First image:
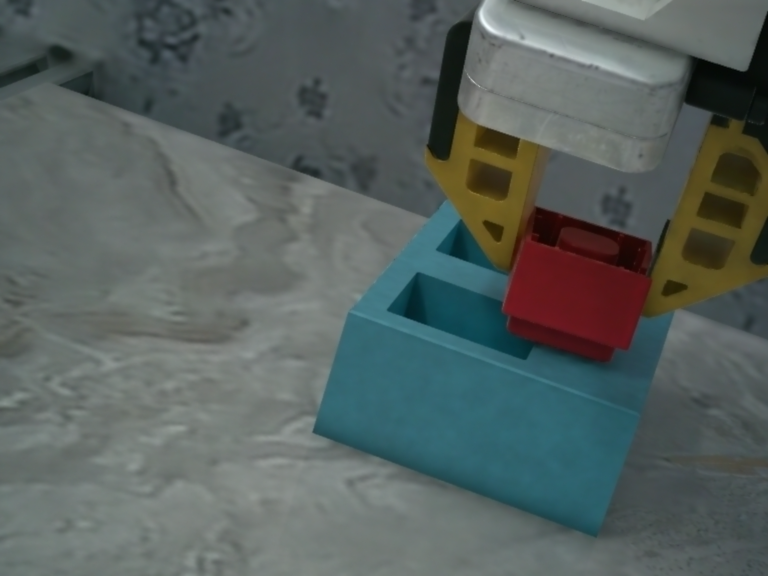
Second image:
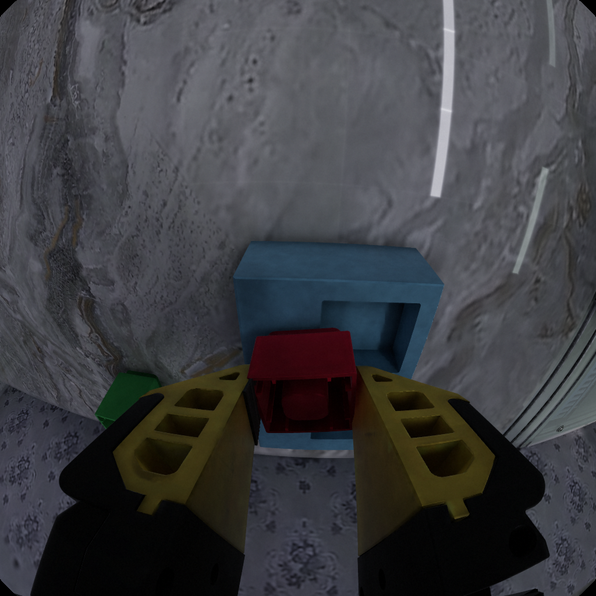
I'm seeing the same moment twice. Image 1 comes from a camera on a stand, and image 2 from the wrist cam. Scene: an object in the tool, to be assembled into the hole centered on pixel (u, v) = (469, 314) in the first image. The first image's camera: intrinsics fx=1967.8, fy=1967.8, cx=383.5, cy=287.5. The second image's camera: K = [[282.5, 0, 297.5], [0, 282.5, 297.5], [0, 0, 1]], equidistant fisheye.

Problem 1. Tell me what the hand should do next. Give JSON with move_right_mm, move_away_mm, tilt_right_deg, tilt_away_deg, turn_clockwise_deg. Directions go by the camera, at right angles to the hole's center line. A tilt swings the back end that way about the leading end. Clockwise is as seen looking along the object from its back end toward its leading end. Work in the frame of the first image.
{"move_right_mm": -22.4, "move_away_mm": -5.2, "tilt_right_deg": 0, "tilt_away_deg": 0, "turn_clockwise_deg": 7}

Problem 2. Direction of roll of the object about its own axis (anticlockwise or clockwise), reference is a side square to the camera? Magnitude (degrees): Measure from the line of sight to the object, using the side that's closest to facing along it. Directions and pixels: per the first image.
anticlockwise, 4 deg

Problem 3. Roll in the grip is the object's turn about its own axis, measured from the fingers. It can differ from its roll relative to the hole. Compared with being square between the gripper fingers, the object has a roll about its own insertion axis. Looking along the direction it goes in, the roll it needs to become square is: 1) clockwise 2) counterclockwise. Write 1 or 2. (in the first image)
1

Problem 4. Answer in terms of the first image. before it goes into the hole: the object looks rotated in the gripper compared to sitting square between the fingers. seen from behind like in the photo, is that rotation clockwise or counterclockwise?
counterclockwise

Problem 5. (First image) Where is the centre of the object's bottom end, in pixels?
(560, 331)

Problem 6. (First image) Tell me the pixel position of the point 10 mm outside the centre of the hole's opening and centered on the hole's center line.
(481, 277)

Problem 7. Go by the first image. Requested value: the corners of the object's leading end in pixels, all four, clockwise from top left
(511, 298), (612, 329), (611, 365), (505, 333)

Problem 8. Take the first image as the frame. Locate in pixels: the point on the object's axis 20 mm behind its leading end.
(584, 257)

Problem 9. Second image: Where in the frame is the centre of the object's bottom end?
(306, 355)

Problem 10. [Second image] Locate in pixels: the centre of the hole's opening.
(365, 341)

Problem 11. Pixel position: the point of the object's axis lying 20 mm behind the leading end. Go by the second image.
(305, 397)

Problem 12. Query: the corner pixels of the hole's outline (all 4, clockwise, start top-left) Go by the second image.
(321, 300), (421, 303), (399, 372), (316, 372)

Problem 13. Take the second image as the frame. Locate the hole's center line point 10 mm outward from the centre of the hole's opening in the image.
(370, 360)

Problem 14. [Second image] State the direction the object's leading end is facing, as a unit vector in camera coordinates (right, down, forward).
[0.04, -0.54, 0.84]

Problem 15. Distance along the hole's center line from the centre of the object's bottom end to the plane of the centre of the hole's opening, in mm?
1.5 mm

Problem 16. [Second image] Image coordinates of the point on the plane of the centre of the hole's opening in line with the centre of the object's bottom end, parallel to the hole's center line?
(306, 353)

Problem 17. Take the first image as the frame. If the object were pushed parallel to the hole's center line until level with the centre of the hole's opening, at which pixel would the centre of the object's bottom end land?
(558, 336)
